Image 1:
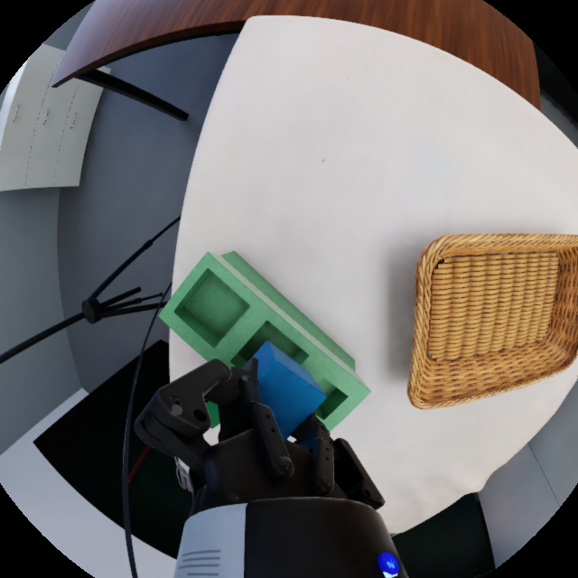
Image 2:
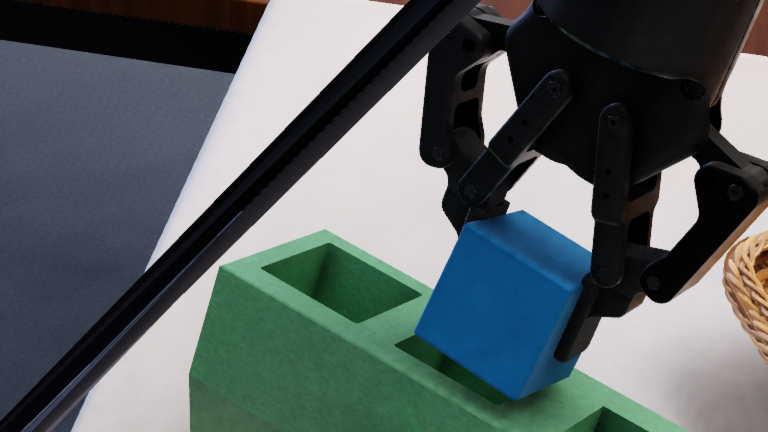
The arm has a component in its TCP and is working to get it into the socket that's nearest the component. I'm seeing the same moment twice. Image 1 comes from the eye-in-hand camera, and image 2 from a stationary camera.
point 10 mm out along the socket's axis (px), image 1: [269, 363]
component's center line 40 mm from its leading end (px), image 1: [276, 399]
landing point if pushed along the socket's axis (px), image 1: [270, 373]

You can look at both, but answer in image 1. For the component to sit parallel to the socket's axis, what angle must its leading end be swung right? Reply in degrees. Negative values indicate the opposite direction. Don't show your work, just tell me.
7.1

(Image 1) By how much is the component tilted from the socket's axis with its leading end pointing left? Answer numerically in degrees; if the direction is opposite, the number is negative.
7.1

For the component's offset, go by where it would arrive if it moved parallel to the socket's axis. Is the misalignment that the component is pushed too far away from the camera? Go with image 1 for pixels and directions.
Yes
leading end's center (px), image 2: [491, 356]
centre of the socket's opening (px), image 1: [269, 359]
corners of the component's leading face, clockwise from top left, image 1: [267, 339], [309, 371], [273, 411], [229, 382]
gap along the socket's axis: 9.2 mm
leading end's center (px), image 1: [270, 377]
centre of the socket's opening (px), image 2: [477, 358]
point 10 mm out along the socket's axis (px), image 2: [485, 336]
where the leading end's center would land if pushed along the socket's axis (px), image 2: [484, 376]

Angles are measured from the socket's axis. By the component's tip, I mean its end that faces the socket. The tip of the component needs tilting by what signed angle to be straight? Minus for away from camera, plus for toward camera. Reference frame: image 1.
+1.8°

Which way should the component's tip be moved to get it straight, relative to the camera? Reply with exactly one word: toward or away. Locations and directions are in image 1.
toward

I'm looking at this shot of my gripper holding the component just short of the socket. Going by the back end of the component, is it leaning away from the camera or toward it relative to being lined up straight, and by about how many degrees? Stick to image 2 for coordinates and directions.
Away from the camera, 3.8°

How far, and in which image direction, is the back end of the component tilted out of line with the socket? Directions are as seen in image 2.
6.3° to the right

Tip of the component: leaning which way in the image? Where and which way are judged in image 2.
Left

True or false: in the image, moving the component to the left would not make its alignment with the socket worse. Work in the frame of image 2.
True

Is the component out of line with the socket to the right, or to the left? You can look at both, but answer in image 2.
right
